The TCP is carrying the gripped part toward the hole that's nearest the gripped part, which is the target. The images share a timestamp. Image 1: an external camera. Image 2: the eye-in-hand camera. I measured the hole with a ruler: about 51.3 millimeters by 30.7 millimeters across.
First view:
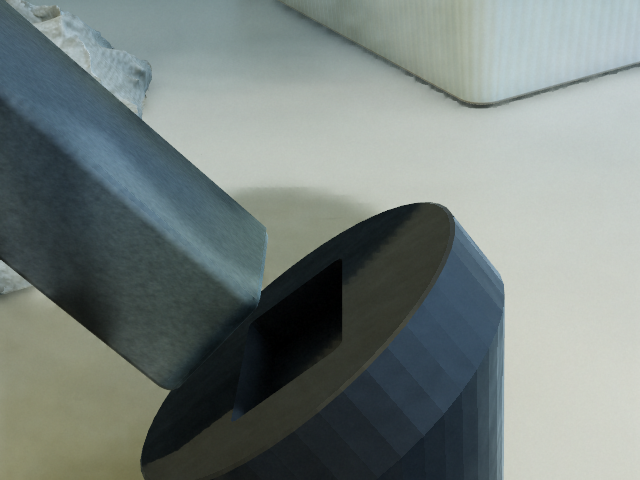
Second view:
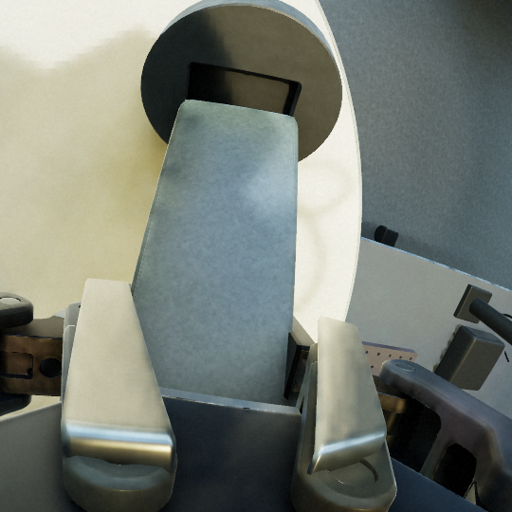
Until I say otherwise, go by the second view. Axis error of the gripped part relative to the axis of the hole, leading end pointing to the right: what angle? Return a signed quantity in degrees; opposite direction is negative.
+1

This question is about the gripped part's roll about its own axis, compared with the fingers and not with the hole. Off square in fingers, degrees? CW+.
-3°

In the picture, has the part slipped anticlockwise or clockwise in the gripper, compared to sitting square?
anticlockwise

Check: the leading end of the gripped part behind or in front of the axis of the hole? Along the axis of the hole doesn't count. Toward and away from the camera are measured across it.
Behind

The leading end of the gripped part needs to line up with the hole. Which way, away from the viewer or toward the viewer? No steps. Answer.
Toward

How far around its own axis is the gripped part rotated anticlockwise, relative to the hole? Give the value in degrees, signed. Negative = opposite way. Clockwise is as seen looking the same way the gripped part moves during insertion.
+1

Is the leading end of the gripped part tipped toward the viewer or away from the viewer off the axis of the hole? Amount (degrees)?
8 degrees toward
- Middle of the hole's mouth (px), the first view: [290, 333]
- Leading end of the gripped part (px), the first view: [227, 310]
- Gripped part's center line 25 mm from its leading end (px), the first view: [144, 241]
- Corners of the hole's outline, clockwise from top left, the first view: [249, 323], [342, 255], [342, 345], [230, 424]
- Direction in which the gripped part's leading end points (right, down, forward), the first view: [0.73, 0.64, 0.22]
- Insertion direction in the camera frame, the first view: [0.62, 0.74, 0.26]
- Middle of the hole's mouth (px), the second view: [240, 99]
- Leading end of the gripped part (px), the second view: [236, 129]
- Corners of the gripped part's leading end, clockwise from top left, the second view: [187, 96], [294, 115], [280, 159], [184, 143]
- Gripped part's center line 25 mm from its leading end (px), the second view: [230, 169]
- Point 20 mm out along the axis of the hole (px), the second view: [237, 122]
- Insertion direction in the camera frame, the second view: [0.10, -0.83, 0.55]
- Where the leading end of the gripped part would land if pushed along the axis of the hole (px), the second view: [238, 113]
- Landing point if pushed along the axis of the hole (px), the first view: [265, 352]

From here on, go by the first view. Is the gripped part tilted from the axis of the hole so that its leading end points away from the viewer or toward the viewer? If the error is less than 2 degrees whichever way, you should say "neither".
Toward

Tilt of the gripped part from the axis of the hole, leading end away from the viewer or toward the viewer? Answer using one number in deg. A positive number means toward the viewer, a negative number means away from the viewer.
+3
